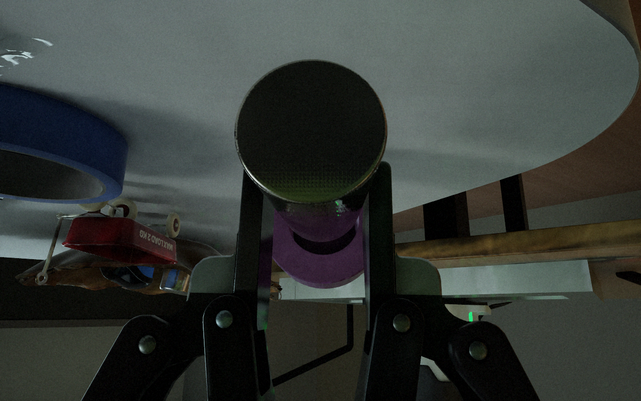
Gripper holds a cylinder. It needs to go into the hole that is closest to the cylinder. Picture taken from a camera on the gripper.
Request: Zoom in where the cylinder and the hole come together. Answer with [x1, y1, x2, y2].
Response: [140, 0, 450, 310]
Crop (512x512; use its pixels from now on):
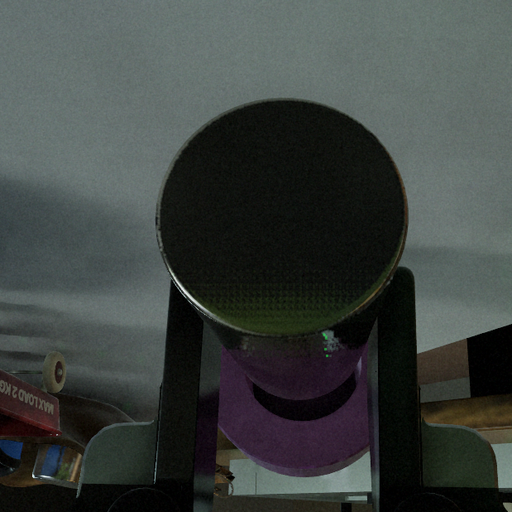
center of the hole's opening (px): (302, 362)
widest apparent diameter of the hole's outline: 118 px
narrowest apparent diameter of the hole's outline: 114 px
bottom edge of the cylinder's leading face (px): (298, 400)
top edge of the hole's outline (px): (302, 306)
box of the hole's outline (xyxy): [243, 306, 361, 420]
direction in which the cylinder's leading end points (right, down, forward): [0.03, 0.19, 0.98]
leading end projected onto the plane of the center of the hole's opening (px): (301, 364)
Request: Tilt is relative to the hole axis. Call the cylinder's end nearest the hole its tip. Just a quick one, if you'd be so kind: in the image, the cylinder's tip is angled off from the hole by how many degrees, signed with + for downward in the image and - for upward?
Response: -5°
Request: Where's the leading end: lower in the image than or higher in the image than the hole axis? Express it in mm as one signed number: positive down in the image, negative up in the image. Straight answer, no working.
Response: 1
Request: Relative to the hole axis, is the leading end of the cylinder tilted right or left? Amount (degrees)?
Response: 0°
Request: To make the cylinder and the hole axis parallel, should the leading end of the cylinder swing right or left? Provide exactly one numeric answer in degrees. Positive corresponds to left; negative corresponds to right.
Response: 0
